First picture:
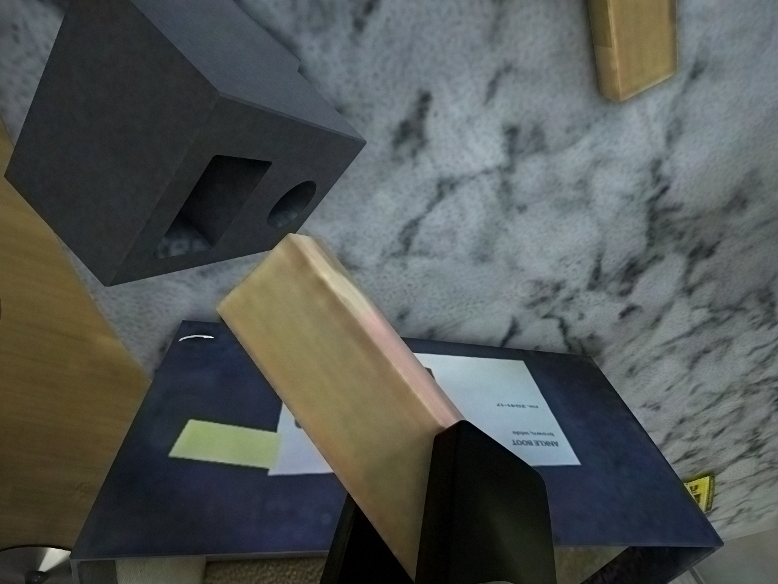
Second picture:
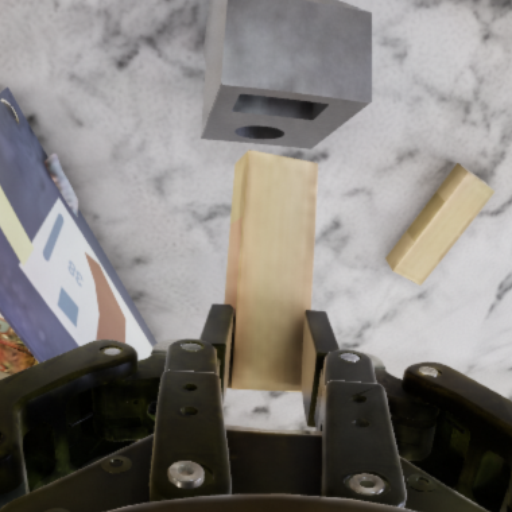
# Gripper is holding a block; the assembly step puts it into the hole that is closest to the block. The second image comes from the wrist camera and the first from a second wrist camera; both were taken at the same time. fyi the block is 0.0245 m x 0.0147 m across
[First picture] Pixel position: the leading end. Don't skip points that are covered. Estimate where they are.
(269, 271)
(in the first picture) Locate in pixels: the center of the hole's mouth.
(213, 209)
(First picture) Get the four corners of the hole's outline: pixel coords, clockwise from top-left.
(214, 154), (273, 161), (212, 248), (148, 260)
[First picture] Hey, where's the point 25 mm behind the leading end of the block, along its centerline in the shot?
(336, 358)
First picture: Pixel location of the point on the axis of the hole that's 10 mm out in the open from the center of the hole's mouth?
(242, 240)
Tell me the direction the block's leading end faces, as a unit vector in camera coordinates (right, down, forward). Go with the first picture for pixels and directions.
[-0.62, -0.77, 0.15]
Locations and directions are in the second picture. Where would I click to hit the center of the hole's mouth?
(279, 107)
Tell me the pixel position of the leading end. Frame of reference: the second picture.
(276, 162)
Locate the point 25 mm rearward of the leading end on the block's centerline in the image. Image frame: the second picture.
(271, 235)
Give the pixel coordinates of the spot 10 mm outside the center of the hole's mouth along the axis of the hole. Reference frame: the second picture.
(277, 135)
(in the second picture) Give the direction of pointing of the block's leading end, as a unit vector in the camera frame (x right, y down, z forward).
[0.07, -0.99, 0.10]
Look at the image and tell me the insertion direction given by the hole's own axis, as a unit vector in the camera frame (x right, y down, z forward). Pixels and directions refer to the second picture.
[0.05, -1.00, -0.03]
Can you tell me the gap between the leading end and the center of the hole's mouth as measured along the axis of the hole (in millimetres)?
19.6
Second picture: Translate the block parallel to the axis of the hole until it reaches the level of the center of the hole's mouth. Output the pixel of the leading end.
(278, 107)
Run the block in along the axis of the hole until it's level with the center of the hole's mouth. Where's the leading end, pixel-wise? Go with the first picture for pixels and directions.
(211, 209)
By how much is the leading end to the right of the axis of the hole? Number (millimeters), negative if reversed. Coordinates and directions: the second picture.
-0.1
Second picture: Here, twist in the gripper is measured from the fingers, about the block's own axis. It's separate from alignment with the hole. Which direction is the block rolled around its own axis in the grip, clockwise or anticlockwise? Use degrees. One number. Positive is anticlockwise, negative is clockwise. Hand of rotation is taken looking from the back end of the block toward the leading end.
-18
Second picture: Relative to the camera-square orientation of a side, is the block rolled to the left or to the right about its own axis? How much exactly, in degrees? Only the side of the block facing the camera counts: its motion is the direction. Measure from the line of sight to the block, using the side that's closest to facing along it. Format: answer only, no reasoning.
20° right
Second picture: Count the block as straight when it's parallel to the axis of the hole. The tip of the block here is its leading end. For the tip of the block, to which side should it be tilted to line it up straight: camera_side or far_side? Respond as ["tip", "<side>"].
["tip", "camera_side"]
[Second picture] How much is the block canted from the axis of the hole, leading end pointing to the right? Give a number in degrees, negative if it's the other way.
1
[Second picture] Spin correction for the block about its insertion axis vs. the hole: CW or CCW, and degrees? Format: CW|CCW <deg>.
CCW 8
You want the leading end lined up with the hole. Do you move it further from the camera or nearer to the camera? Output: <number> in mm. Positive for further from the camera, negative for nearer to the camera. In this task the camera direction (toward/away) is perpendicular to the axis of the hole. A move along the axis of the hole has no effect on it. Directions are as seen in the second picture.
0.6
